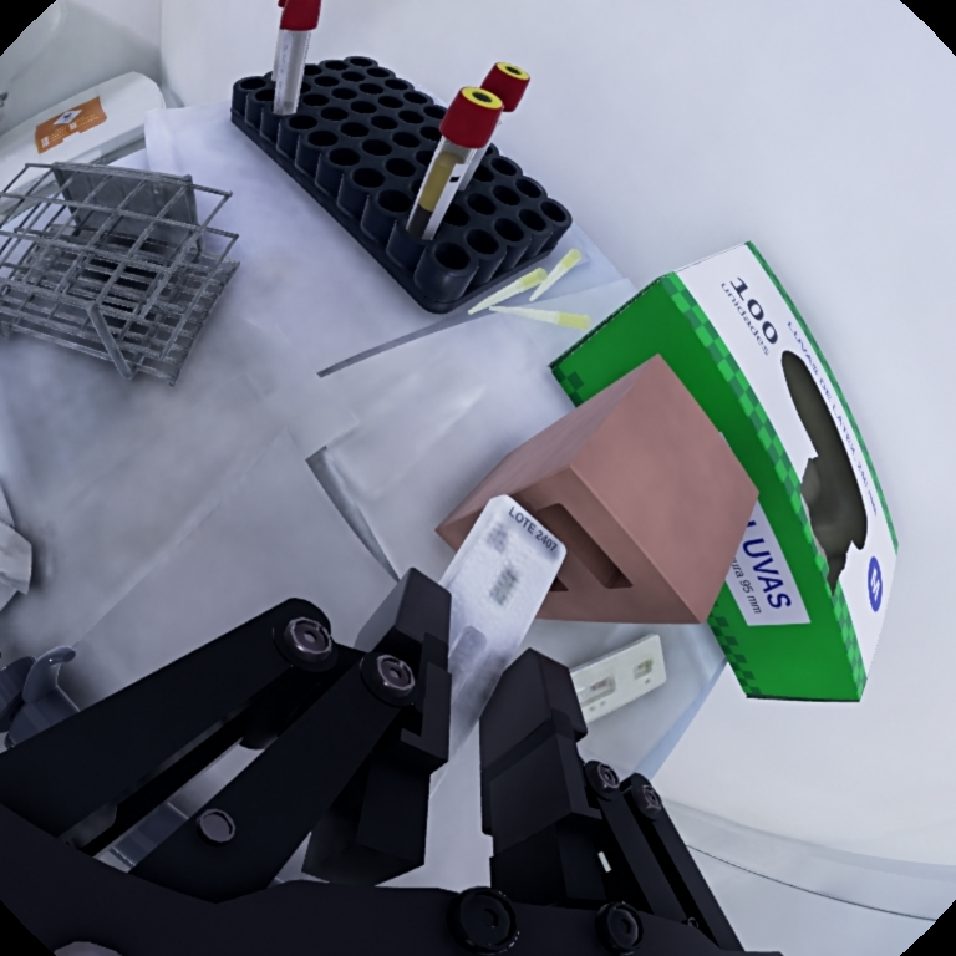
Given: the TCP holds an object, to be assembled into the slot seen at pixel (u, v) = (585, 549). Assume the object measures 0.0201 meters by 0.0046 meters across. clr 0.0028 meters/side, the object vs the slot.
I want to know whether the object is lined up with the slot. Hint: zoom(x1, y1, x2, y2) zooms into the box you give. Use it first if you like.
zoom(310, 370, 660, 720)
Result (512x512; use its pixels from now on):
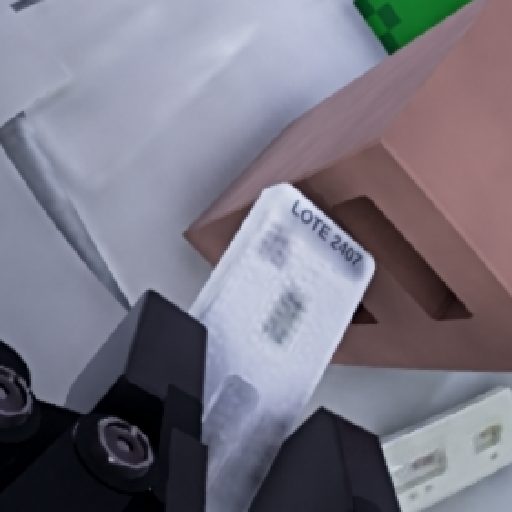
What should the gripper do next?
Tilt the object's back end 10° left, pivoting on its leading end. Turn it 7° counterclockwise, as seen from its back end. Shift the object 12.5 mm right. Then slide it straight in.
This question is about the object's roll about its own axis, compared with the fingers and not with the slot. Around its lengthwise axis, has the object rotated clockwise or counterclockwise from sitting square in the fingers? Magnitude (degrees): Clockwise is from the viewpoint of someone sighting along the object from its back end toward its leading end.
clockwise, 5°
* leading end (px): x=325, y=223
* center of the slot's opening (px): x=403, y=262
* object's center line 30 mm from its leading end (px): x=221, y=407
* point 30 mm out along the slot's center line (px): x=278, y=425
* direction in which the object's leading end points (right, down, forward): [0.48, -0.74, 0.46]
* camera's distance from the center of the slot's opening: 9.6 cm
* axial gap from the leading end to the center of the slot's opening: 3.5 mm
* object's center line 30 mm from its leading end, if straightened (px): x=187, y=383
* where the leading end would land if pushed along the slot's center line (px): x=338, y=207
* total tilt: 10°
